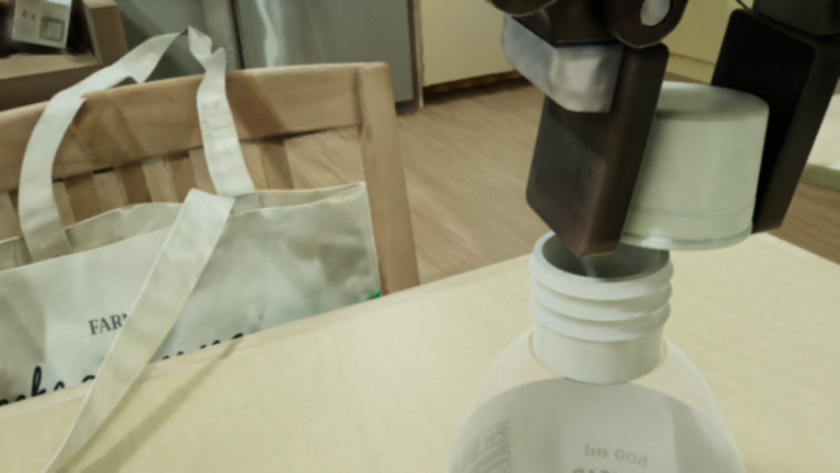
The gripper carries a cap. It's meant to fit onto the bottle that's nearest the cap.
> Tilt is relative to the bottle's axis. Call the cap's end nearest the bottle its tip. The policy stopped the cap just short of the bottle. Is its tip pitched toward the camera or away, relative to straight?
Its tip is pitched toward the camera.
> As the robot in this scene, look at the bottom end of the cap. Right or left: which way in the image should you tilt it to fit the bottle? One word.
right
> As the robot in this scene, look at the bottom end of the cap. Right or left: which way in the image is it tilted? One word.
left
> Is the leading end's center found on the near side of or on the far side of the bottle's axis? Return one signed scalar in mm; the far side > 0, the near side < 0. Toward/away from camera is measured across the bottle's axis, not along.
+4
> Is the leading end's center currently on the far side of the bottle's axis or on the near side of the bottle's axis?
far side
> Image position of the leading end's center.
(658, 219)
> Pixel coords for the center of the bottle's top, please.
(600, 250)
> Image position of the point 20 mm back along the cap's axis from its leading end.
(673, 113)
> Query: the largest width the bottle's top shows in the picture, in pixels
137 px
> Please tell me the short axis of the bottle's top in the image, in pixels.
59 px
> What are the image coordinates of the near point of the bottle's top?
(596, 282)
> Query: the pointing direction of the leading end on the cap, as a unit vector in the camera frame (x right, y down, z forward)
[-0.02, 0.93, 0.36]
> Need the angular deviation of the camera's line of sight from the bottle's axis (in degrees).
63.6°
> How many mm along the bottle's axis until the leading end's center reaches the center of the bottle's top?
5 mm
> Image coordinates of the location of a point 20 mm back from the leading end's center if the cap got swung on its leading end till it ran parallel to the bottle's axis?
(666, 115)
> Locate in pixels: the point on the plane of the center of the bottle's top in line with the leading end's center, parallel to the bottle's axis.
(657, 243)
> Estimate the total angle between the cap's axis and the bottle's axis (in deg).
6.4°
